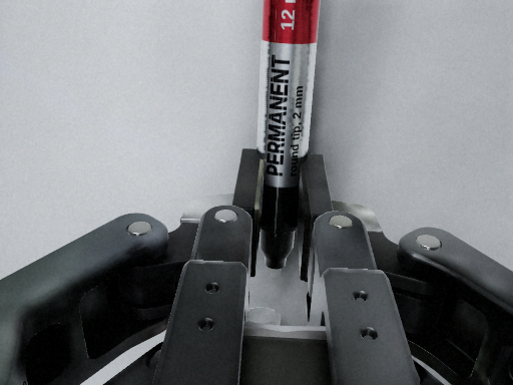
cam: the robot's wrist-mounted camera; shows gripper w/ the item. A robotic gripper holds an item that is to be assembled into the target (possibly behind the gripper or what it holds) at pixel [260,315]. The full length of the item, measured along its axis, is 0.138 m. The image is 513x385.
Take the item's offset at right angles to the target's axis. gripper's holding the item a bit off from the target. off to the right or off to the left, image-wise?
to the right
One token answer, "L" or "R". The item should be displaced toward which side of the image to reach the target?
L
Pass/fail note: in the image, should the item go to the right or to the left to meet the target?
To the left
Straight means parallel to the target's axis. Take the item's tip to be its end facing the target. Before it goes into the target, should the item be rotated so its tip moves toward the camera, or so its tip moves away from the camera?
It should be rotated so its tip moves toward the camera.
